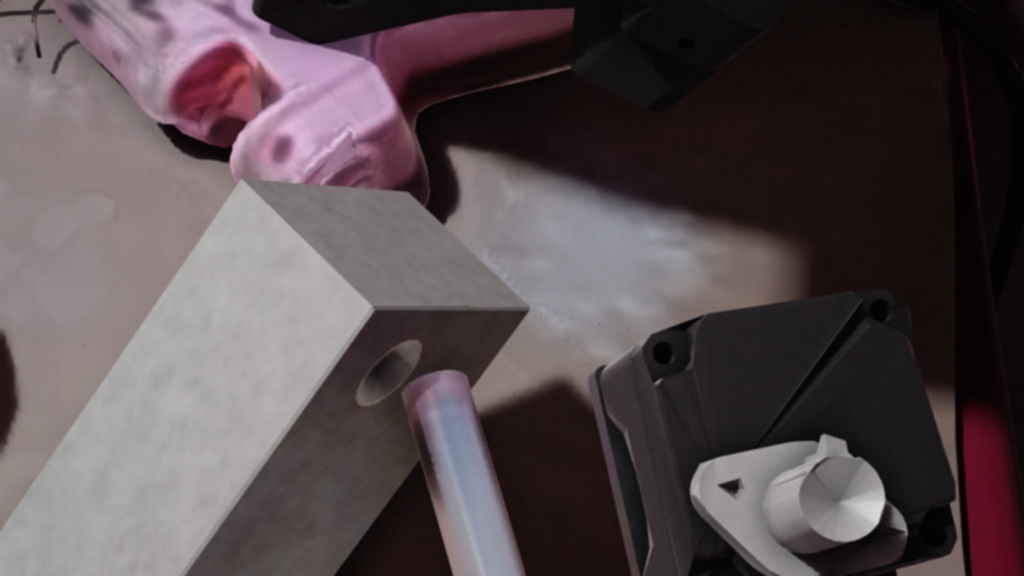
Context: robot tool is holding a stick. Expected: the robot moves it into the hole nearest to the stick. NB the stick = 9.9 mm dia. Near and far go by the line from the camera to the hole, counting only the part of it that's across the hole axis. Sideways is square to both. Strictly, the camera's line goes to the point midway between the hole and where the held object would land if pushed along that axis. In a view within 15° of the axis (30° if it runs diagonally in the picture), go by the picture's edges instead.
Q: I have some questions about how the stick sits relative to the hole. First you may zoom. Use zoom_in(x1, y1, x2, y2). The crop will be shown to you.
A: zoom_in(190, 116, 650, 576)
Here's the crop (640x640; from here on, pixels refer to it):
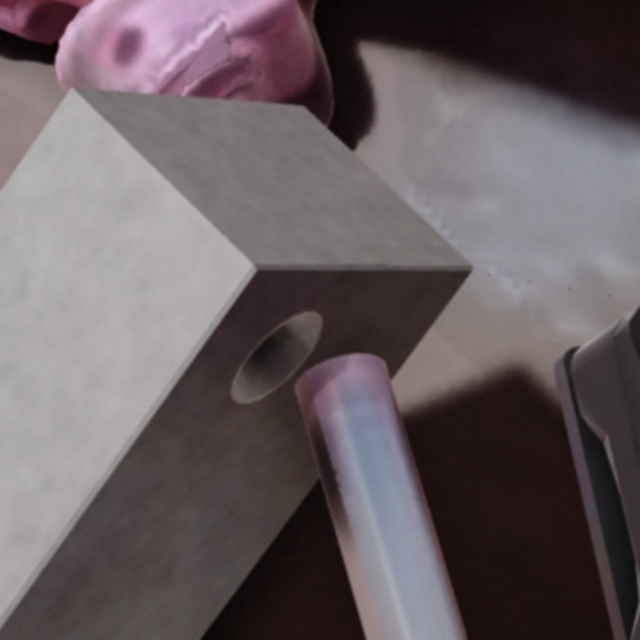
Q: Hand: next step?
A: Tilt the stick's tail end 26° toward the top of the picture and 7° further from the camera, pivoting on its leading end. Move the stick 3.2 mm toward the bottom of the picture and 4.0 mm nearer to the camera. Then slide it straight in.
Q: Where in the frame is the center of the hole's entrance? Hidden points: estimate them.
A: (277, 357)
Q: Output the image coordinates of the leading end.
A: (340, 376)
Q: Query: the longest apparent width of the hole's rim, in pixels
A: 111 px
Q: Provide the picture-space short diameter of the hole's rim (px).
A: 42 px
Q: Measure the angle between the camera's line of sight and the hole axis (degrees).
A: 68°
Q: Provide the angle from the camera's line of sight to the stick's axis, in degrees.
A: 65°
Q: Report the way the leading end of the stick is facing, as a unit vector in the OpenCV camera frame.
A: [-0.27, -0.85, 0.45]
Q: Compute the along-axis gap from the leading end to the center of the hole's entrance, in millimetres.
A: 5.0 mm
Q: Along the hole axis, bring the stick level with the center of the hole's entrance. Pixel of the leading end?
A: (308, 346)
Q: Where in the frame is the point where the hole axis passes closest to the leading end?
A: (308, 388)
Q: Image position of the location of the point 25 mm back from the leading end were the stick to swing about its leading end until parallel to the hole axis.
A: (500, 533)
